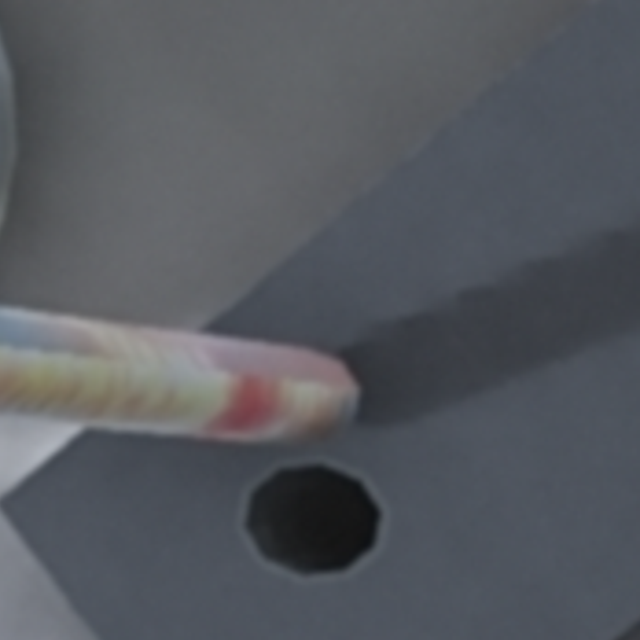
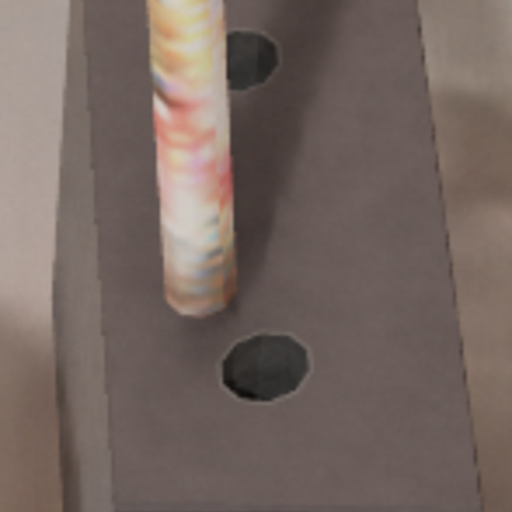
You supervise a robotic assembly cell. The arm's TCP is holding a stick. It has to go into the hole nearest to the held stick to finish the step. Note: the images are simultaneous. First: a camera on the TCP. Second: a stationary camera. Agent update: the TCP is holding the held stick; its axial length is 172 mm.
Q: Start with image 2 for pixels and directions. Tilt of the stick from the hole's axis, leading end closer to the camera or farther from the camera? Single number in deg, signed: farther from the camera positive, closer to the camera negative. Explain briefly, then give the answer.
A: Leading end at (201, 293)
20 mm back along its center line: (190, 98)
If it were straight, that would be at (219, 80)
The difference has a component of 18.6 px closer to the camera
At about 10.82 px/mm, that's 18.6 / 10.82 = 1.7 mm
Its tail end leans asin(1.7 / 20) = 5° that way, so its leading end points farther from the camera
=> 5
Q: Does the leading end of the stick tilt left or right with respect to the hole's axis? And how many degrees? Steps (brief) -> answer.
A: Leading end at (201, 293)
20 mm back along its center line: (190, 98)
If it were straight, that would be at (219, 80)
The difference has a component of 27.0 px left
At about 15.93 px/mm, that's 27.0 / 15.93 = 1.7 mm
Its tail end leans asin(1.7 / 20) = 5° that way, so its leading end points right
=> 5° right
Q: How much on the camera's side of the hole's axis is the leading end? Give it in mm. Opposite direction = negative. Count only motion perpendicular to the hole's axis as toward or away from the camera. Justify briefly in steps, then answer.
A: Image 2: leading end at (201, 293), hole at (265, 367)
Image 1: leading end at (306, 397), hole at (312, 519)
Let g be the gap along the axis, d the offset away from image 2's camera, and s the offset to the right in image 2
s ≈ -4.6 mm
In image 2 it looks 4.4 mm out along the axis: 0.68 g + 0.73 d + 0.01 s = 4.4
In image 1 it looks -0.2 mm out along the axis: 0.25 g - 0.86 d - 0.44 s = -0.2
Solving: g = 2.9 mm, d = 3.4 mm
=> -3.4
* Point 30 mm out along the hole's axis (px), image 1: (130, 528)
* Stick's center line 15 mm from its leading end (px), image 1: (182, 383)
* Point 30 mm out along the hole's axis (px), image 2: (298, 43)
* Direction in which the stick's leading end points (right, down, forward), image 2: [0.17, 0.68, 0.71]
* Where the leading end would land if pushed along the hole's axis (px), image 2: (198, 322)
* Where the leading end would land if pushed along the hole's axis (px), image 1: (321, 398)
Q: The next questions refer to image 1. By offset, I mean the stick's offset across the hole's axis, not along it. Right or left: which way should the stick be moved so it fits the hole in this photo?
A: left
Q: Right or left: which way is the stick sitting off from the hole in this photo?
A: right
